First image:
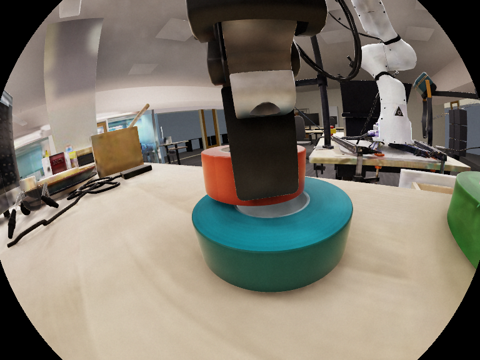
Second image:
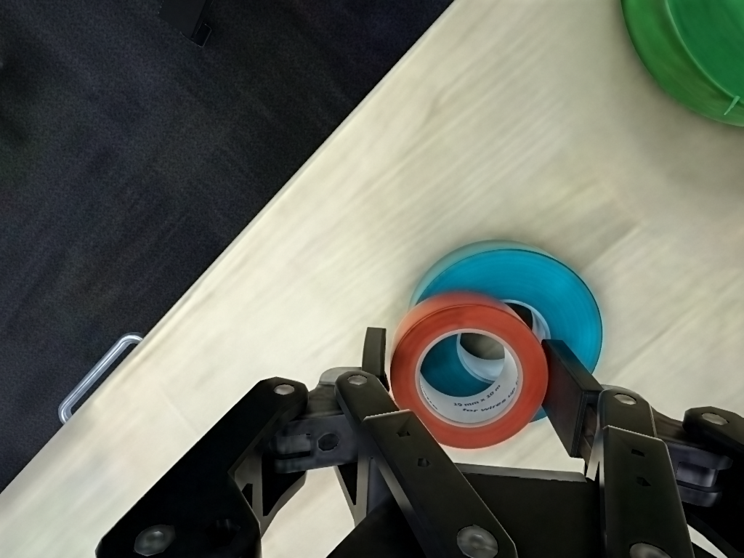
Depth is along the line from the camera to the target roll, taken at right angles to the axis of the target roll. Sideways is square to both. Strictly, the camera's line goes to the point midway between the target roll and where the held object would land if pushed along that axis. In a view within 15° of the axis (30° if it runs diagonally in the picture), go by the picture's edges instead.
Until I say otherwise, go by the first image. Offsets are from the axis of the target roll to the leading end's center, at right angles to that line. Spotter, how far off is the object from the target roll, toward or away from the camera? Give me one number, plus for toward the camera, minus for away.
-14.9 mm

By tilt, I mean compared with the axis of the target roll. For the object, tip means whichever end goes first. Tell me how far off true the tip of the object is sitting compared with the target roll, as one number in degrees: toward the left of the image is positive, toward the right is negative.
3.7°

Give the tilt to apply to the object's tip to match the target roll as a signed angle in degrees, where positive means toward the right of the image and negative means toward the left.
+3.7°

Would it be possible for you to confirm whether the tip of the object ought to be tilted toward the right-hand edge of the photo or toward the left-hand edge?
It ought to be tilted toward the right-hand edge.

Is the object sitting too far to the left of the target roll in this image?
Yes

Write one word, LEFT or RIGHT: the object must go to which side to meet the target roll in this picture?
RIGHT
